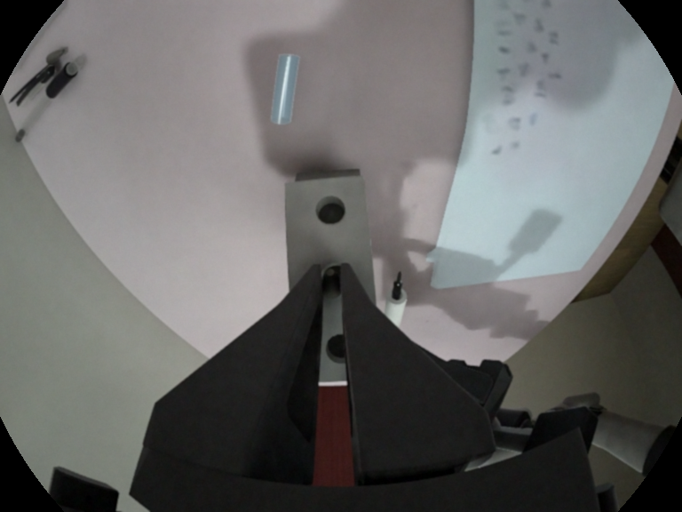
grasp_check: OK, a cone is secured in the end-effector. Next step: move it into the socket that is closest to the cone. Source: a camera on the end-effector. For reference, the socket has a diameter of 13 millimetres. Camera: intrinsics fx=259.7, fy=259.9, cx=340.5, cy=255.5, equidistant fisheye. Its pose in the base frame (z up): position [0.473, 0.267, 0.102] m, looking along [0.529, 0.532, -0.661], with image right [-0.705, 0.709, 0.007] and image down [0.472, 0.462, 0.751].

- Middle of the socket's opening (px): (335, 278)
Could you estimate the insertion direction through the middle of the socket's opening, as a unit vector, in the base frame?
[0.56, 0.61, -0.56]
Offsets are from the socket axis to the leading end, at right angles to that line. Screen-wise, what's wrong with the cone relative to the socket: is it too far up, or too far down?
It's too far down on the screen.
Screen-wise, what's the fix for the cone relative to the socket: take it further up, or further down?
Take it further up on the screen.
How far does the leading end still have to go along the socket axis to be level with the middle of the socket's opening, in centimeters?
Can't tell exactly when looking along the axis: roughly 0.00 to 0.80 cm. A look from the side would help.
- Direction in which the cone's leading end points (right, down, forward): [0.01, 0.51, 0.86]
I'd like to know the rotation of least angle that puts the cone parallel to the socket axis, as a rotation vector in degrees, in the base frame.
[-17, 17, 1]
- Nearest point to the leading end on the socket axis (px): (335, 278)
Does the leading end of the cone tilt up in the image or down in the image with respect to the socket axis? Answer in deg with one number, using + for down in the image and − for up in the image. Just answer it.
23
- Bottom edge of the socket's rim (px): (335, 294)
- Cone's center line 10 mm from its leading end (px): (330, 279)
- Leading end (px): (332, 290)
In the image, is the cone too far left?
Yes
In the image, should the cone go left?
No
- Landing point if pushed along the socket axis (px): (332, 290)
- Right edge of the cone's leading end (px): (341, 290)
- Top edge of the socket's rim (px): (335, 262)
